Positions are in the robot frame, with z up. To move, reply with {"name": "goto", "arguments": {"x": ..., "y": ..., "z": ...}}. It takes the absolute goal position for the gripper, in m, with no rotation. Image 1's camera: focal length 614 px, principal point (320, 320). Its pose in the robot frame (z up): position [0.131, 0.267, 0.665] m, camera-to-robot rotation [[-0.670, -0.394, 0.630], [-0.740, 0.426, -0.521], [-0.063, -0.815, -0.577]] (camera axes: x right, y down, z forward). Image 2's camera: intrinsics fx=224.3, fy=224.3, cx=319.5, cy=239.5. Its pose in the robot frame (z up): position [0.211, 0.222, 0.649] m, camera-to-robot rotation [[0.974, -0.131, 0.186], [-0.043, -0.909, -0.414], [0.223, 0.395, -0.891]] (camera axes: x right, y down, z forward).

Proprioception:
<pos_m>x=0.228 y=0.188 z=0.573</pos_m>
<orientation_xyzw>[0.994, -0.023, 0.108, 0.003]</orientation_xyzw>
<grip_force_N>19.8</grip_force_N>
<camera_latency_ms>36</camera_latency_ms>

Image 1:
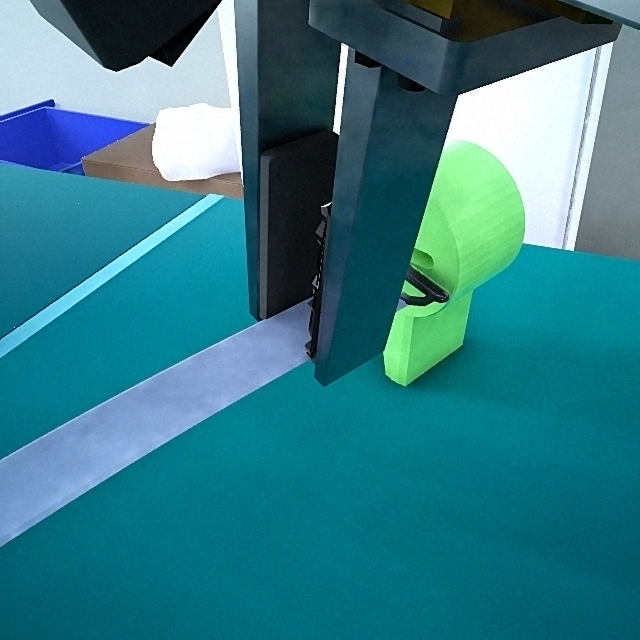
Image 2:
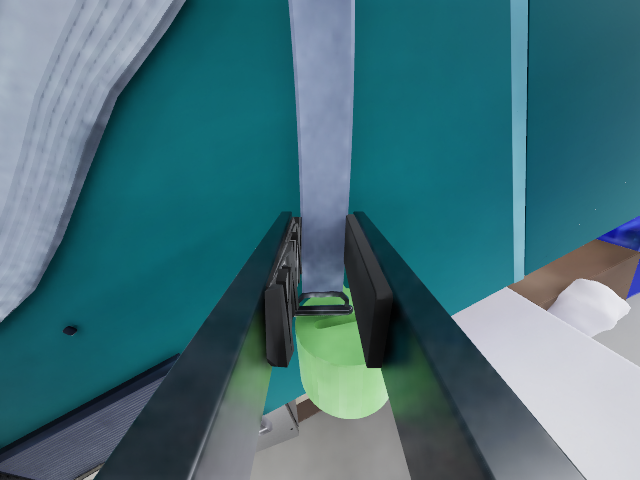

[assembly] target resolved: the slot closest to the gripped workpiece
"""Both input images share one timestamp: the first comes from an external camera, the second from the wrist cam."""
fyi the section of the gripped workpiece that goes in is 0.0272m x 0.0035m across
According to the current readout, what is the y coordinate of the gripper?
0.188 m
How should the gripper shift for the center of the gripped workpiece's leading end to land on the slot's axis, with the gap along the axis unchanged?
{"name": "goto", "arguments": {"x": 0.239, "y": 0.188, "z": 0.575}}
